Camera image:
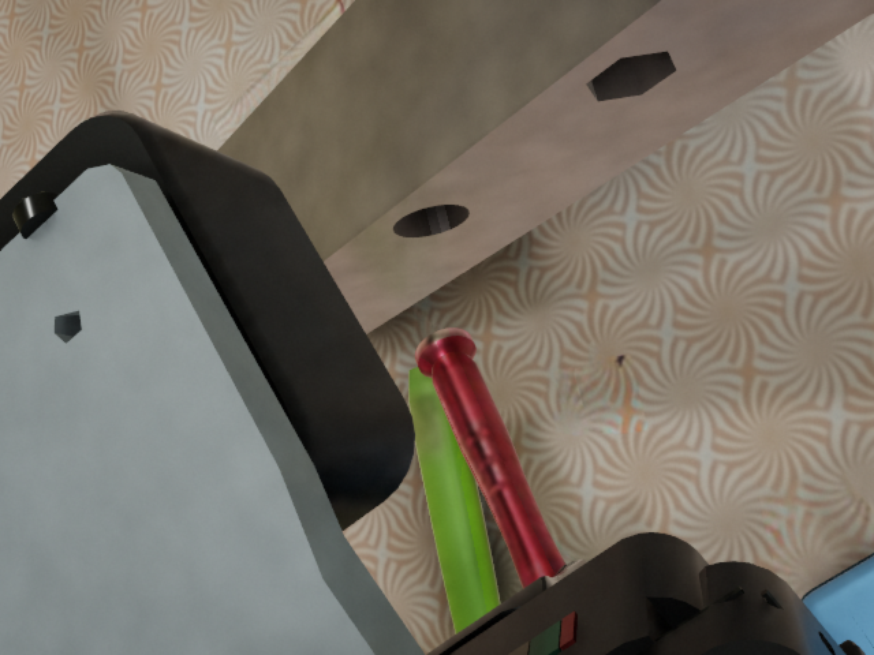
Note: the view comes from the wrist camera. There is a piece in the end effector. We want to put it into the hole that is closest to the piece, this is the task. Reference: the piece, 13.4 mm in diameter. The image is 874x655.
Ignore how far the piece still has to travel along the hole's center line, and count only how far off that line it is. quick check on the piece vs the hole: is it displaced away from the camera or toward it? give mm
toward the camera, 1.7 mm
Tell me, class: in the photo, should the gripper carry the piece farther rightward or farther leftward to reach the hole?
It should carry it farther rightward.
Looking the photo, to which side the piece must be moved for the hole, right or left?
Right
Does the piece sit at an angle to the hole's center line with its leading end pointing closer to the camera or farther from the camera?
Farther
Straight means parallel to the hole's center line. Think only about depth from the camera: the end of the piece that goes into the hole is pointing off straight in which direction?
Away from the camera
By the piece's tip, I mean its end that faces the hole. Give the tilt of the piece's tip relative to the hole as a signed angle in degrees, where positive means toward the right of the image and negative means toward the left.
-8°
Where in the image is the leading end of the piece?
(442, 346)
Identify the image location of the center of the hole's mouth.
(431, 221)
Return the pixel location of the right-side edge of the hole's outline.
(469, 212)
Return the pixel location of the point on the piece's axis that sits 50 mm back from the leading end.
(524, 531)
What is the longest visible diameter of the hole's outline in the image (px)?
79 px
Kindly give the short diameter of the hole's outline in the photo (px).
28 px
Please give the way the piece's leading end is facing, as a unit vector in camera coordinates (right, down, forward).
[-0.31, -0.70, 0.65]
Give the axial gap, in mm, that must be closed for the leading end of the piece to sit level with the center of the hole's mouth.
29.9 mm
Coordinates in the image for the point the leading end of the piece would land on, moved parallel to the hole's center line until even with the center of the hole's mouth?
(413, 223)
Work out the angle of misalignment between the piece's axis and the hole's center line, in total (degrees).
27°
